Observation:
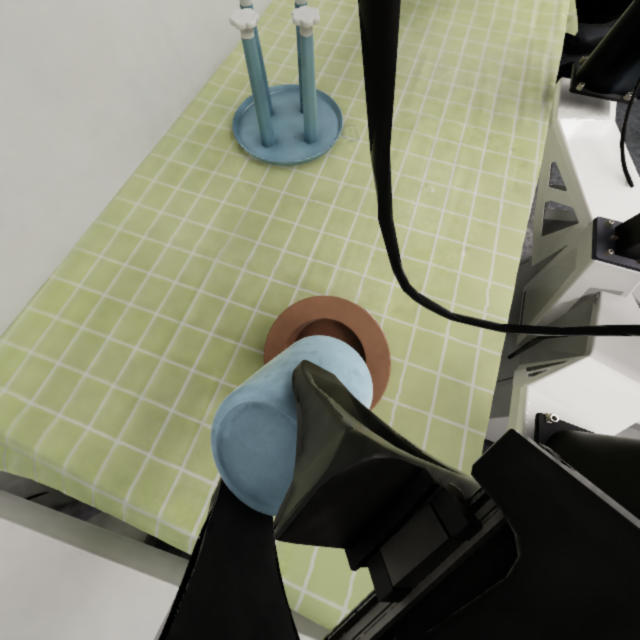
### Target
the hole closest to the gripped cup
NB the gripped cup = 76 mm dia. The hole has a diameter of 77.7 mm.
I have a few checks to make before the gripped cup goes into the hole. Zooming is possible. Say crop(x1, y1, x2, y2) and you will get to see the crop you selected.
crop(210, 260, 430, 480)
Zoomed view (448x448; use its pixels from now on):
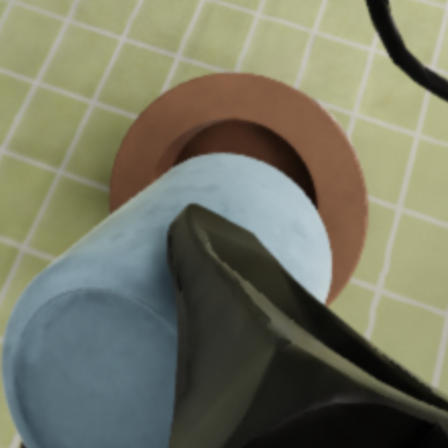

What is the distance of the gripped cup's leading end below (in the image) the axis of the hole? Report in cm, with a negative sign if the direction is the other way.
+1.1

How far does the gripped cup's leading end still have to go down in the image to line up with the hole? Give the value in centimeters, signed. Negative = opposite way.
-1.1

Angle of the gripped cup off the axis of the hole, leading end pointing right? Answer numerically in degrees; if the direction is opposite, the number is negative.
+3

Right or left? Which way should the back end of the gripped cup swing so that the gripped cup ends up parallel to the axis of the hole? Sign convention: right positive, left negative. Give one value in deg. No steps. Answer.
+3

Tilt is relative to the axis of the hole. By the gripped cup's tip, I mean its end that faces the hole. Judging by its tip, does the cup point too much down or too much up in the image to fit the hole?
up

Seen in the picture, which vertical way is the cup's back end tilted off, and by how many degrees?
Down, 4°
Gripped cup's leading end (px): (226, 255)
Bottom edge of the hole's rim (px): (229, 292)
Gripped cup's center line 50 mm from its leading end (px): (170, 320)
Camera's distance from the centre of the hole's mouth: 21.3 cm
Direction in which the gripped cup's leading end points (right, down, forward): [0.31, -0.08, 0.95]

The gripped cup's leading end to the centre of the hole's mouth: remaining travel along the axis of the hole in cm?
Hard to tell from this far: probably 2.8 to 5 cm. A closer look would help.
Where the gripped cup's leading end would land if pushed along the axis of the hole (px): (246, 232)
